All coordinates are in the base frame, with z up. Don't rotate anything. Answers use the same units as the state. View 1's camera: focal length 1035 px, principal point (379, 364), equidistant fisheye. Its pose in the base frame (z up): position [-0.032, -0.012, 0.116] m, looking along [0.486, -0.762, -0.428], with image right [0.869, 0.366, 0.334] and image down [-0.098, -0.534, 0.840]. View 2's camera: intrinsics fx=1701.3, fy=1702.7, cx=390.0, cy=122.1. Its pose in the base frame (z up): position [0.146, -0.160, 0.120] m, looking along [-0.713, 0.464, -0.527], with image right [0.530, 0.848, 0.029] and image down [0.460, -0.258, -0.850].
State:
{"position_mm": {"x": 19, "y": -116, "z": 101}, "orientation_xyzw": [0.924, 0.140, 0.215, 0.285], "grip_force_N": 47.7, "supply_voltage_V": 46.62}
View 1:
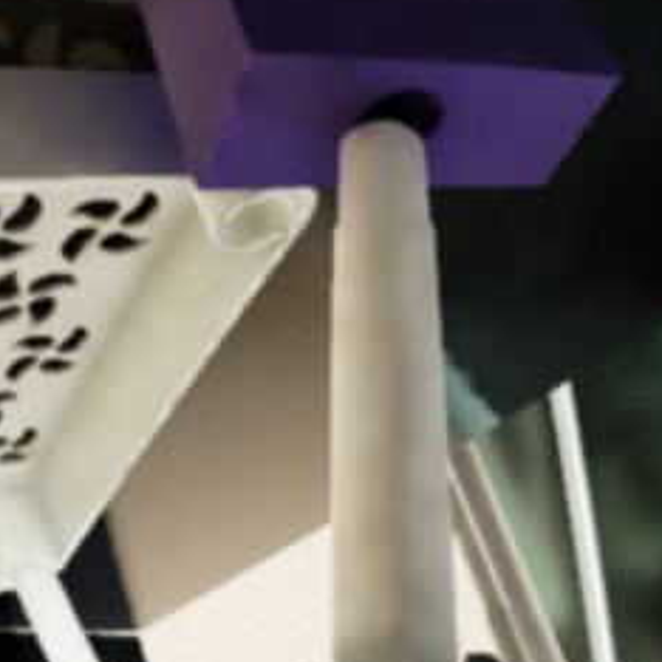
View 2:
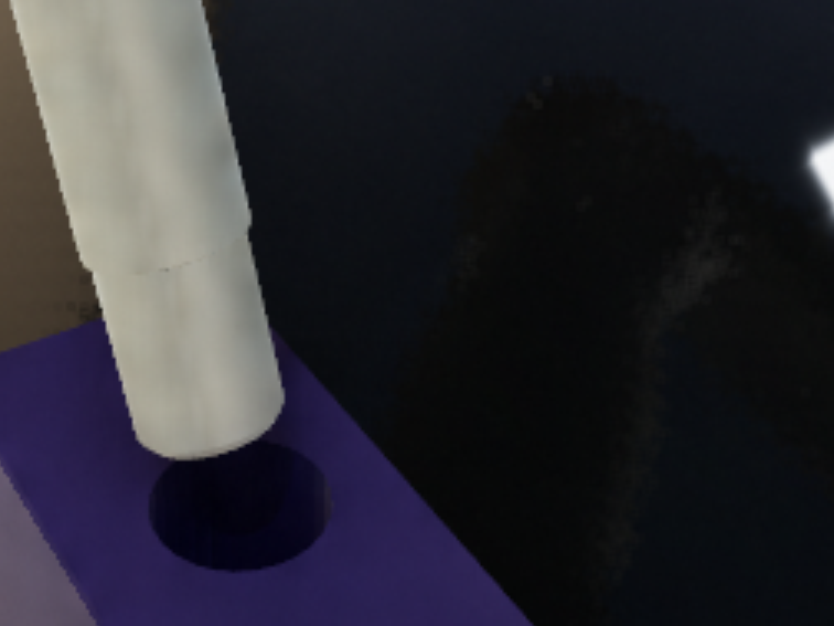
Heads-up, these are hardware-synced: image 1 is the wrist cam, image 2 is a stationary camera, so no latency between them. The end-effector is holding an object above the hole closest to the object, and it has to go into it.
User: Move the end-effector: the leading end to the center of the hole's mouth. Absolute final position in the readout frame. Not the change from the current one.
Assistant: {"x": 24, "y": -116, "z": 96}

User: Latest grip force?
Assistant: 47.7 N
